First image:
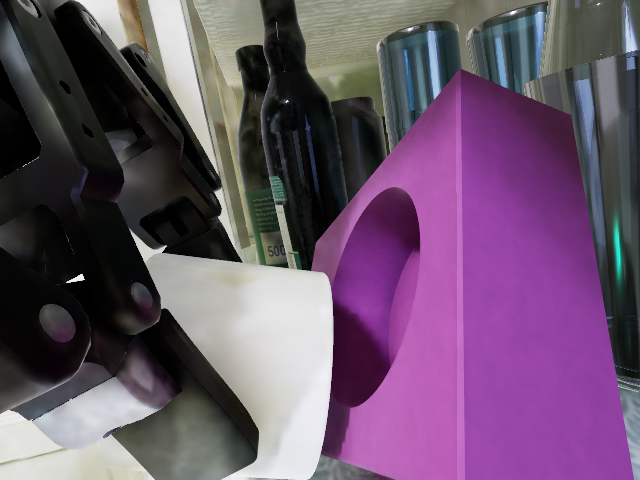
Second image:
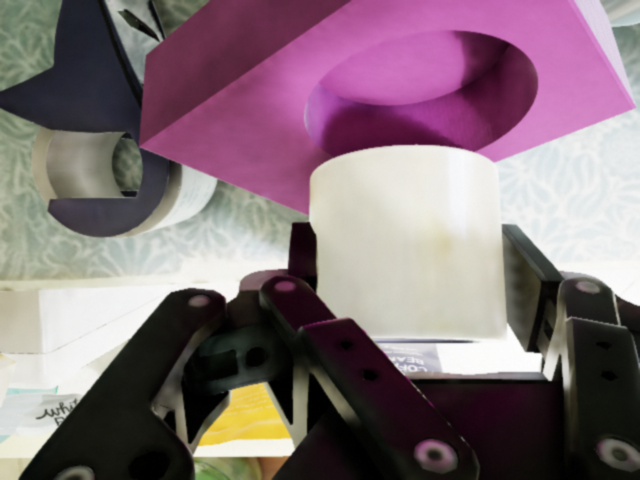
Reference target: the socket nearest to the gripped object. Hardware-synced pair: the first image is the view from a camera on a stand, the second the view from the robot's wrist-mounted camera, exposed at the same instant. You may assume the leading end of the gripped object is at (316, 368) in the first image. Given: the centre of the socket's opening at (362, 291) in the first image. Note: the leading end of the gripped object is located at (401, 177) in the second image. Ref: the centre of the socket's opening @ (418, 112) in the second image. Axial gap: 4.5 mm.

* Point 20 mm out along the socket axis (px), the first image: (294, 274)
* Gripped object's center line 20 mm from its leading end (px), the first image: (248, 362)
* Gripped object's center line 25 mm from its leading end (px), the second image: (403, 256)
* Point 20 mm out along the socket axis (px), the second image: (427, 179)
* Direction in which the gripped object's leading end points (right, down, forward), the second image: [0.01, -0.98, 0.21]
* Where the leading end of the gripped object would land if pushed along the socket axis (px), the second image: (400, 164)
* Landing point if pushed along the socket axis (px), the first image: (330, 371)
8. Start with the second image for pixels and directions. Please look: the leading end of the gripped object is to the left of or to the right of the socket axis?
Left
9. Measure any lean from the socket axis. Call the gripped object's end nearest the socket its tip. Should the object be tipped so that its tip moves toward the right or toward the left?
Its tip should move toward the left.
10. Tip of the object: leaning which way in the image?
Right
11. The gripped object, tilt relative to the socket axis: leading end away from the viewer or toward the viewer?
Toward
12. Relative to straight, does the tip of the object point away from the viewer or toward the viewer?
toward
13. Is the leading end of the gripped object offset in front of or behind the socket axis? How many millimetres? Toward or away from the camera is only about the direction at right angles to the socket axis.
26.8 mm behind
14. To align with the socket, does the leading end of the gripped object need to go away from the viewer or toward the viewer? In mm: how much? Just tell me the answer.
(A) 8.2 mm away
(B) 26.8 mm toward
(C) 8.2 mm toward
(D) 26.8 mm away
B
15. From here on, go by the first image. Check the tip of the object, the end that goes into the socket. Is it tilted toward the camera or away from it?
Toward the camera
